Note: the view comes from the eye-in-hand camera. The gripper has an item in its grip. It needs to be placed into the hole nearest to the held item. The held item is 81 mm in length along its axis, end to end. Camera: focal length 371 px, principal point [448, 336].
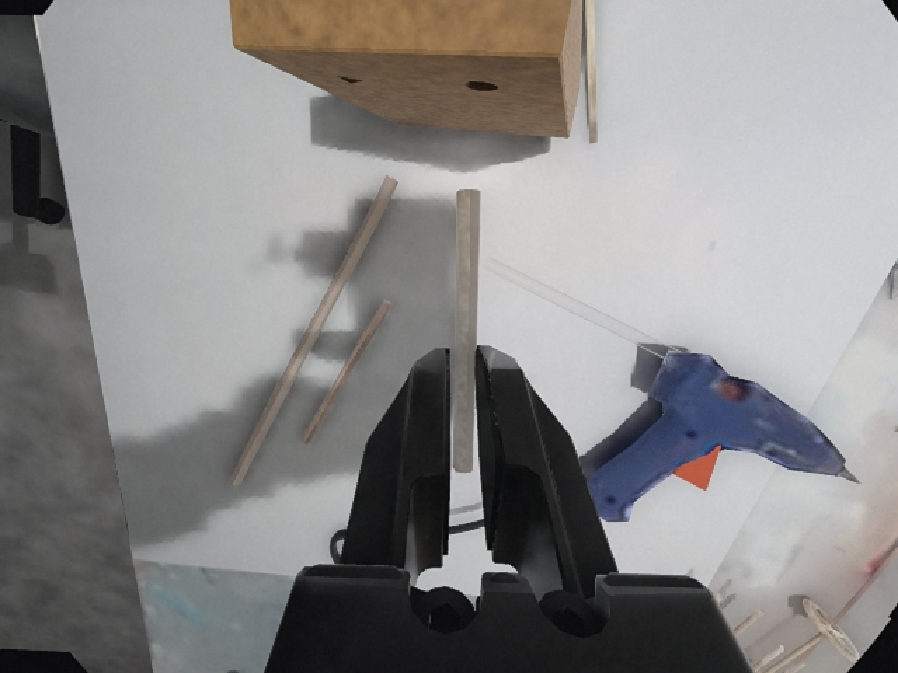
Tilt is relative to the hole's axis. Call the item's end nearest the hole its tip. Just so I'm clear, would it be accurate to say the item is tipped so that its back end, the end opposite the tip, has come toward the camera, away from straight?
Yes
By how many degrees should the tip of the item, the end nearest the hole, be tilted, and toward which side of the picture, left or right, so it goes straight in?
6° to the right
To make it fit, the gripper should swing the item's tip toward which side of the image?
Right
